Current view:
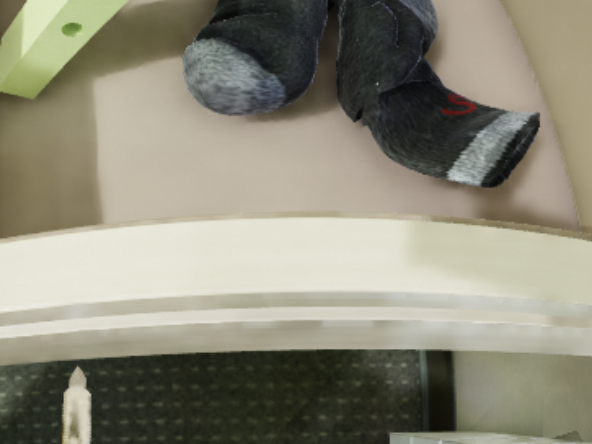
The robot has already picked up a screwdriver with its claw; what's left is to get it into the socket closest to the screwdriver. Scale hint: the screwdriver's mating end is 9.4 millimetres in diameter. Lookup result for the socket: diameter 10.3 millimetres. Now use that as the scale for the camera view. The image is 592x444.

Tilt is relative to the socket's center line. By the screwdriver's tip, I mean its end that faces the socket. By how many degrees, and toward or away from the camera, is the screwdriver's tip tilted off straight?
29.4 degrees, away from the camera.
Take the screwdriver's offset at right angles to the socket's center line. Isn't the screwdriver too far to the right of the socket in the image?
Yes
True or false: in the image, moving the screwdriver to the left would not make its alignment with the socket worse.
True
